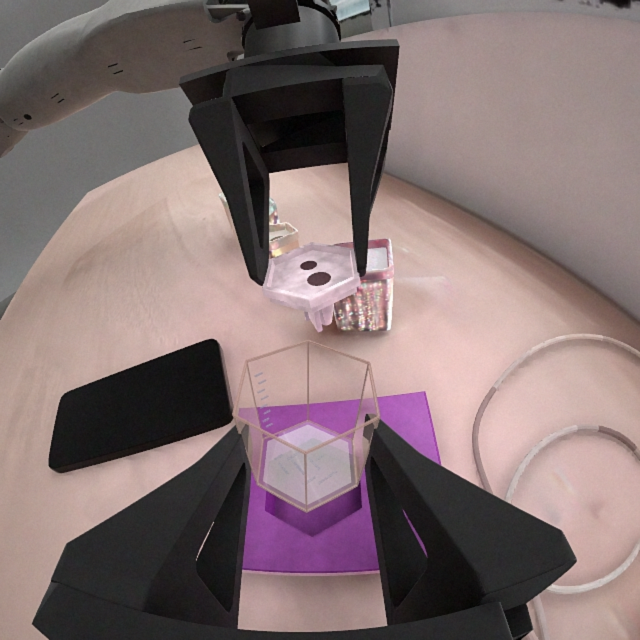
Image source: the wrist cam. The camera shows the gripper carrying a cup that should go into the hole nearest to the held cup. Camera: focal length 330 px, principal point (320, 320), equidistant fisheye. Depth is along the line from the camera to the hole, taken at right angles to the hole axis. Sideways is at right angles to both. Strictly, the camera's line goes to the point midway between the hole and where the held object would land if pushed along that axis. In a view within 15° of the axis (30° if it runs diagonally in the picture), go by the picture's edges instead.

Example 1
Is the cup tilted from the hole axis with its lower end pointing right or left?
left
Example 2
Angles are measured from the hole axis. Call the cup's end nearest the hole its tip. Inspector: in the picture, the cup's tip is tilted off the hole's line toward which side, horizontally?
Left
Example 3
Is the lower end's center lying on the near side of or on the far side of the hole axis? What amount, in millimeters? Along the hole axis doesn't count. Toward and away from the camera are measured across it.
4.7 mm to the far side
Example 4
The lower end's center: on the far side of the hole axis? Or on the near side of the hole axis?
far side
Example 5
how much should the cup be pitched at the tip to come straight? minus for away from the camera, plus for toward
-3.9°
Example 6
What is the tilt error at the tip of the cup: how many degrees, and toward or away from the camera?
3.9° toward the camera
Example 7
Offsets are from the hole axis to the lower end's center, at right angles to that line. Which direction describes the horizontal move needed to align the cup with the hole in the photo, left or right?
Left
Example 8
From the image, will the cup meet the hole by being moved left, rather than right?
Yes
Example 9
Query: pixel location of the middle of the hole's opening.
(312, 484)
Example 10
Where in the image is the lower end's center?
(307, 463)
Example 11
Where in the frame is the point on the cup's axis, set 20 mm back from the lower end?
(307, 433)
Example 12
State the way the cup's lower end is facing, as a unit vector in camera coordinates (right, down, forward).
[-0.02, 0.83, 0.55]
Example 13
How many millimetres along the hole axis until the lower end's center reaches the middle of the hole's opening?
11.9 mm
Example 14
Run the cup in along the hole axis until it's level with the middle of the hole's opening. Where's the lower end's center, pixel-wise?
(312, 473)
